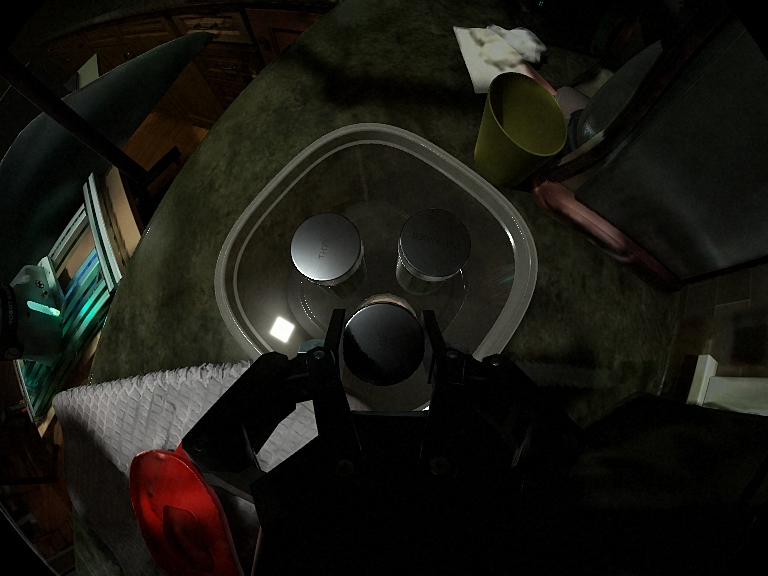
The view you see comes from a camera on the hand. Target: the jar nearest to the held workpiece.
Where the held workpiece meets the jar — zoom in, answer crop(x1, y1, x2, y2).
crop(320, 240, 500, 420)
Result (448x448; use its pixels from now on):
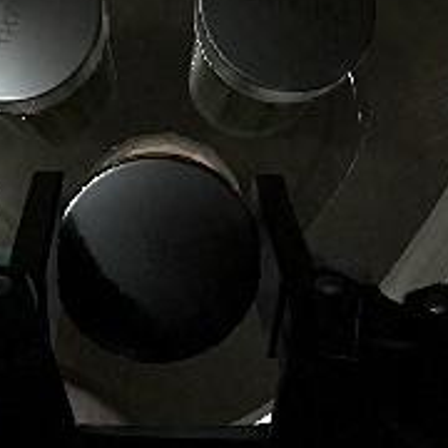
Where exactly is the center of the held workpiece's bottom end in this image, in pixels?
(157, 252)
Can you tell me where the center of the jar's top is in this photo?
(161, 213)
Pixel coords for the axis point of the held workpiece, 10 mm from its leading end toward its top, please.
(156, 259)
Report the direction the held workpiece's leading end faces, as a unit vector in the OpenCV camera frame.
[0.01, 0.04, 1.00]
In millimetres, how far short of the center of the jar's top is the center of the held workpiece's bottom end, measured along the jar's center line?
Hard to tell when looking along the axis: roughly 0 to 7 mm. A side view would help.
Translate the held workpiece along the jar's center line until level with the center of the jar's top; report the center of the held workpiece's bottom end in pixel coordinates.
(157, 252)
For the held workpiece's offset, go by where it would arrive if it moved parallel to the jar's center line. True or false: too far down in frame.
True
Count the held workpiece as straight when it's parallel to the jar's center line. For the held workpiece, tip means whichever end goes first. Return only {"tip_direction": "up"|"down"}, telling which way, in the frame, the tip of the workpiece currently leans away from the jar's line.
{"tip_direction": "up"}
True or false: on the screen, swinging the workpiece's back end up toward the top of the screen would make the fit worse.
False
